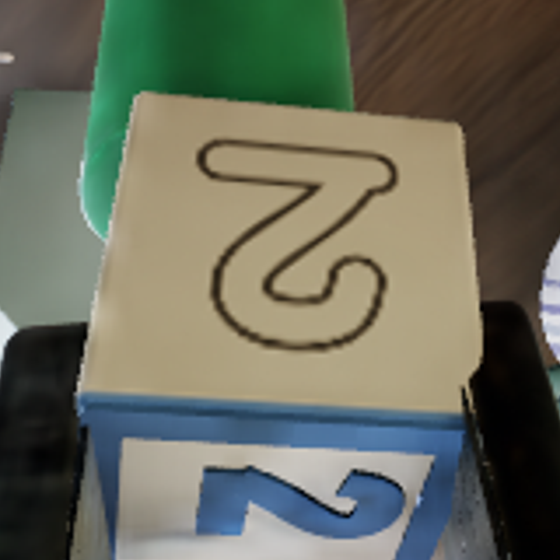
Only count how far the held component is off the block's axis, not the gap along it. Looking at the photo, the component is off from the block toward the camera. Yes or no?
Yes
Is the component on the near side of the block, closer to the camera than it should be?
Yes
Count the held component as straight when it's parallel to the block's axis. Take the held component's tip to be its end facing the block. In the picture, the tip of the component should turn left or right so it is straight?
left
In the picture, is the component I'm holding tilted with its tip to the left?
No
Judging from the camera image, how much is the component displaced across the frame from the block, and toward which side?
6 mm toward the right
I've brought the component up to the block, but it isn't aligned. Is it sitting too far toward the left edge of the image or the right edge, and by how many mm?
The right edge, 6 mm
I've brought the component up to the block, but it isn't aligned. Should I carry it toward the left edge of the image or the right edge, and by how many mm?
The left edge, 6 mm
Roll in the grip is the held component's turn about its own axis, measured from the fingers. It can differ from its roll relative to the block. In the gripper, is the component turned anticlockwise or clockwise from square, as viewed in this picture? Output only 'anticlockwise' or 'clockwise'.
clockwise
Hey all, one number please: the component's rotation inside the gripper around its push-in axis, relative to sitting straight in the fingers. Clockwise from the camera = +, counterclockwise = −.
6°
